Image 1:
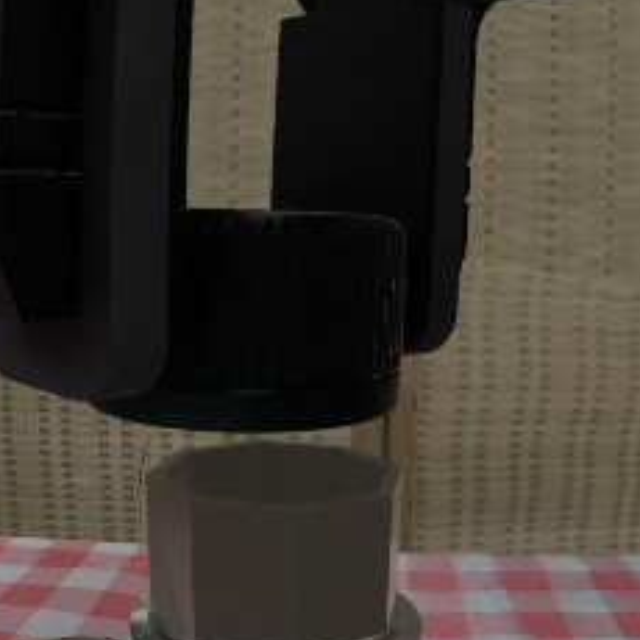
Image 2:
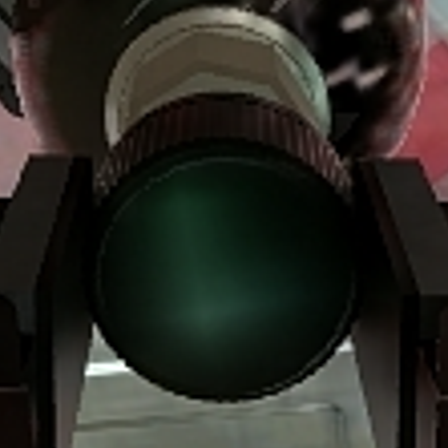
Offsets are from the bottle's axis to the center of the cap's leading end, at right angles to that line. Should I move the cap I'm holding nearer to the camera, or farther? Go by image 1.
I should move it nearer.
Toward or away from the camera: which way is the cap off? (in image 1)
Away from the camera
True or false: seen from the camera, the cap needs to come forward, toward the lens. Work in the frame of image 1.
True
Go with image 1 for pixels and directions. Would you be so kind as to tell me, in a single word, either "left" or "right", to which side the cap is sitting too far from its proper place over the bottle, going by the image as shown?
left
